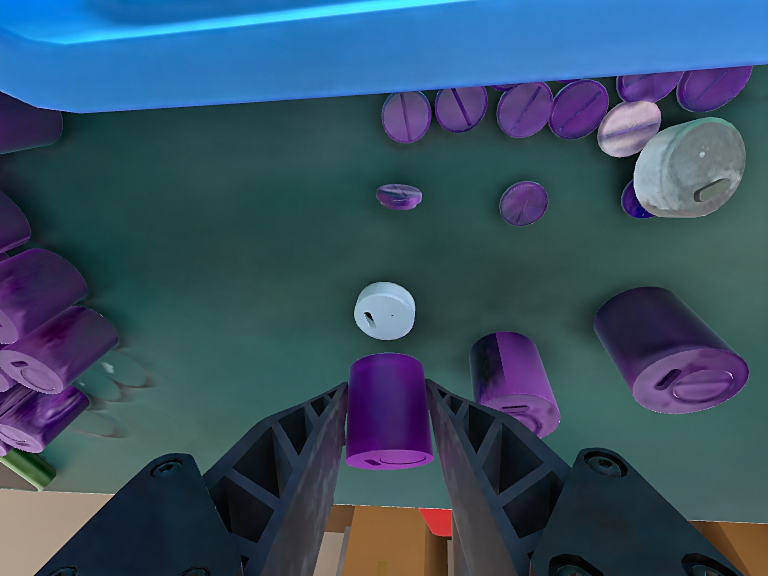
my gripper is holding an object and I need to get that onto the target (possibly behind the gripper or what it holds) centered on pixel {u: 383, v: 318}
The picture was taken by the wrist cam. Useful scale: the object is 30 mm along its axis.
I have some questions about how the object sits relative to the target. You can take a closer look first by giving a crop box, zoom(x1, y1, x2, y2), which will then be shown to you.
zoom(270, 220, 570, 520)
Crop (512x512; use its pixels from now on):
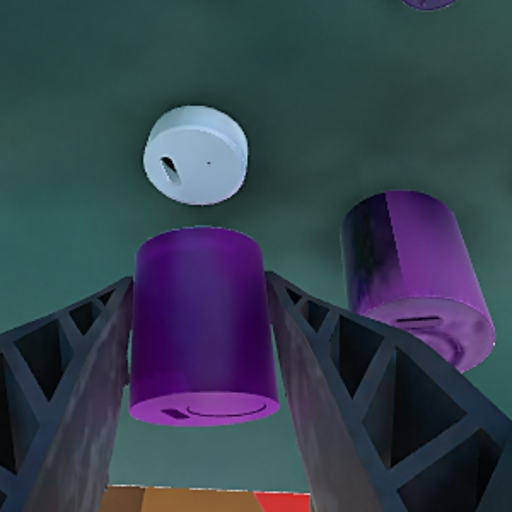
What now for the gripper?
Tilt the object's tail end 11° to the left and 15° toward the viewer, pivoting on its leading end. Move the object 5 mm to the left and 14 mm toward the viewer. Then slide it straight on.
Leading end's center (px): (198, 256)
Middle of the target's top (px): (193, 167)
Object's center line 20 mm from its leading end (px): (202, 353)
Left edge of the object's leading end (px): (135, 255)
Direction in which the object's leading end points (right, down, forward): [-0.03, -0.77, 0.64]
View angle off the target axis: 40°
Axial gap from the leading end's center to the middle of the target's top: 13 mm
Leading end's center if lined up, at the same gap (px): (185, 207)
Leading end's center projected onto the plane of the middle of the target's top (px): (205, 215)
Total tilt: 19°
